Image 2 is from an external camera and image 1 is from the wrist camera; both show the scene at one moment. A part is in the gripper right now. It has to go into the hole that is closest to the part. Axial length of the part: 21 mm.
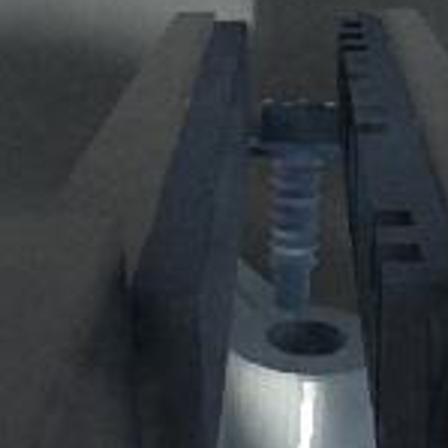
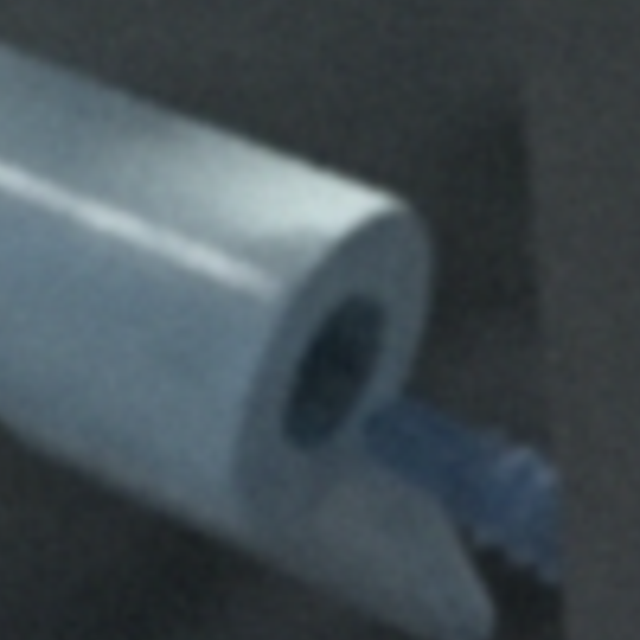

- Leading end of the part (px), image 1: (289, 318)
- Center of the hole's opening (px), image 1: (306, 337)
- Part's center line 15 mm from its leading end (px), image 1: (297, 164)
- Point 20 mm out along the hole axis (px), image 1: (321, 128)
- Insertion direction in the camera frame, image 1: [-0.08, 0.96, 0.28]
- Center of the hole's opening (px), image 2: (334, 371)
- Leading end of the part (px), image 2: (355, 413)
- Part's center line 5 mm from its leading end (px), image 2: (458, 469)
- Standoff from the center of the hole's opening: 0 mm
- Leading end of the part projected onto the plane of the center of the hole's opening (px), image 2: (355, 412)
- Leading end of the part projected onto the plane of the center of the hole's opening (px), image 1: (289, 319)
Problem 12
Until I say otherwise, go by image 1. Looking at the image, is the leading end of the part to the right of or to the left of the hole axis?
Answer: Left
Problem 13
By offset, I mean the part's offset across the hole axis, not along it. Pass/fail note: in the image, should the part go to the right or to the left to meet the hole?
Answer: To the right
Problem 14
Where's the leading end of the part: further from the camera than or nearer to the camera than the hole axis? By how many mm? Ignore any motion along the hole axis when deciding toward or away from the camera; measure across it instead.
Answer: Further, 4 mm
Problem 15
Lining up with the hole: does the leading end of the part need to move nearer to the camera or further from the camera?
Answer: Nearer
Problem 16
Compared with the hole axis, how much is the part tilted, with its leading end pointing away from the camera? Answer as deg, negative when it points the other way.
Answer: -9
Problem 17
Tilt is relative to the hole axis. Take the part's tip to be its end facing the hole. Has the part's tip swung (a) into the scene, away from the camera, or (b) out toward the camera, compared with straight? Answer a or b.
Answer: b
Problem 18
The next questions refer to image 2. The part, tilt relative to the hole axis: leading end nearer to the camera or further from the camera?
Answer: Nearer
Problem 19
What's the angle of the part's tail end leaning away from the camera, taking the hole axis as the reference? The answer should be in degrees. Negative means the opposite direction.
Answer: 7
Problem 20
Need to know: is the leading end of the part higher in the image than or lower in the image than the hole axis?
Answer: Lower
